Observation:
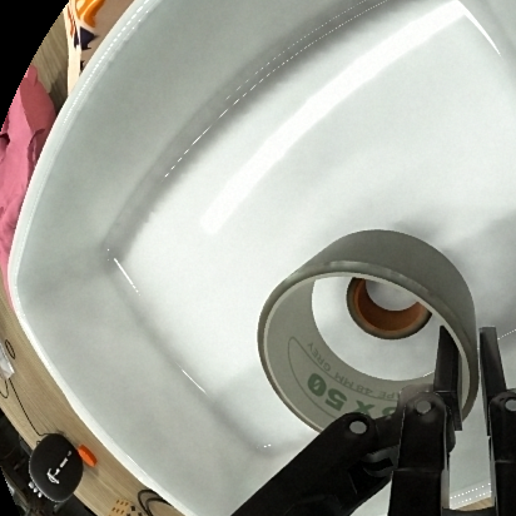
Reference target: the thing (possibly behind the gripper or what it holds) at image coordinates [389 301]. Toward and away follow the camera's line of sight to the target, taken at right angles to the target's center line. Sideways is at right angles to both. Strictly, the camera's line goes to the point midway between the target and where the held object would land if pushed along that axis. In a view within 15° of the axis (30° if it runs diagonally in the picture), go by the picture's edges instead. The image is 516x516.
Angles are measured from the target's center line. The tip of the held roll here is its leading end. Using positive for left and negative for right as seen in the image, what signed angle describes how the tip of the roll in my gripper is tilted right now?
-4°

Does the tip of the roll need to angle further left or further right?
Further left
